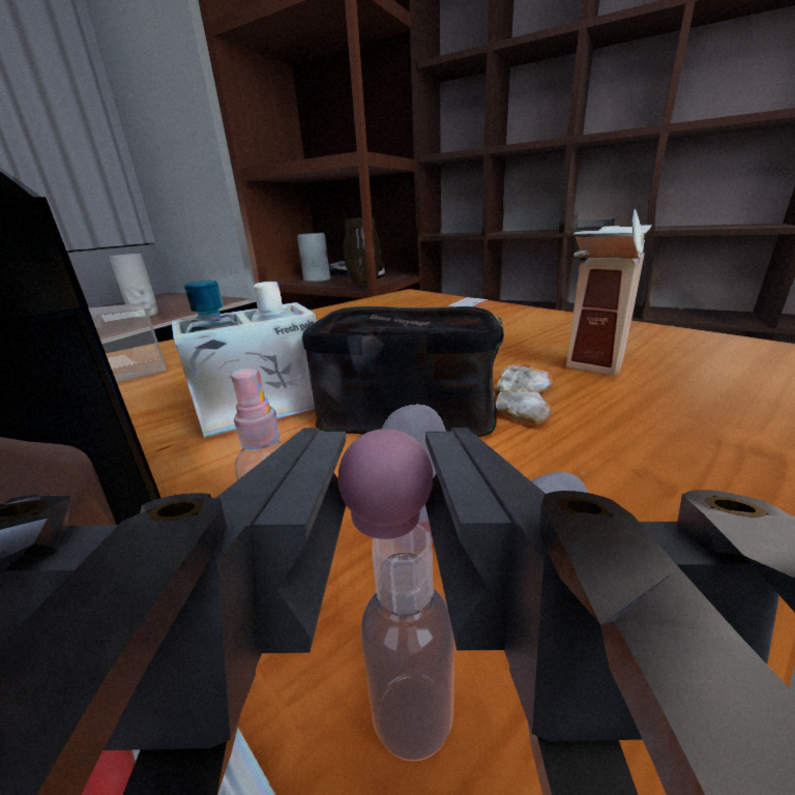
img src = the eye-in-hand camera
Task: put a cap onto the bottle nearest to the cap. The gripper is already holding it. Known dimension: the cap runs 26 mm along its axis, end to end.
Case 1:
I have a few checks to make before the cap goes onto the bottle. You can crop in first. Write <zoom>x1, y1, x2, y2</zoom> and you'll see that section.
<zoom>290, 420, 490, 620</zoom>
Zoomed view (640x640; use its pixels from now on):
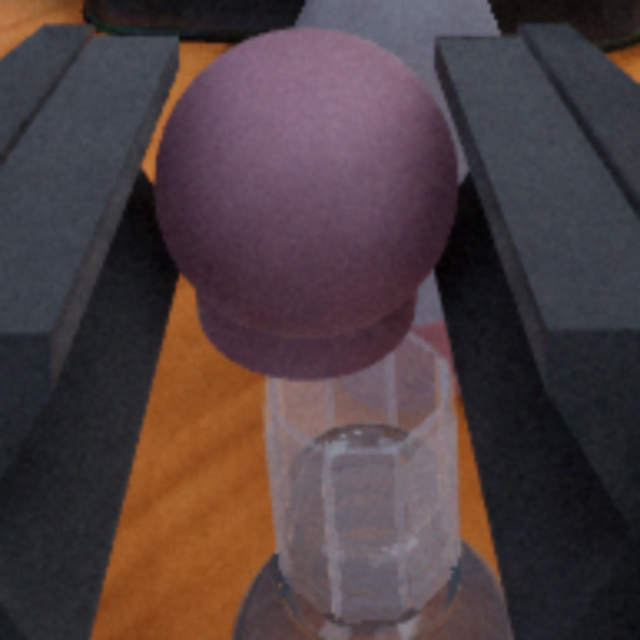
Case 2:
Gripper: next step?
Swing the cap's top 4 degrees to the left, pivoting on its lower end. Shift the cap 4.1 mm to the right and 1.3 mm further from the camera. Then slide it straight on.
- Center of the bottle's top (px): [357, 383]
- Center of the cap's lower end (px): [306, 301]
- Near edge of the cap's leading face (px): [310, 383]
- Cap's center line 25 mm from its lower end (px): [306, 55]
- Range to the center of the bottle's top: 12.5 cm
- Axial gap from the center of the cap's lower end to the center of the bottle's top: 11.3 mm
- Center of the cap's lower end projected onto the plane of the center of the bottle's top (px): [314, 397]
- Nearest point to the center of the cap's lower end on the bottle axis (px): [351, 288]
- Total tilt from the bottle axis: 4 degrees
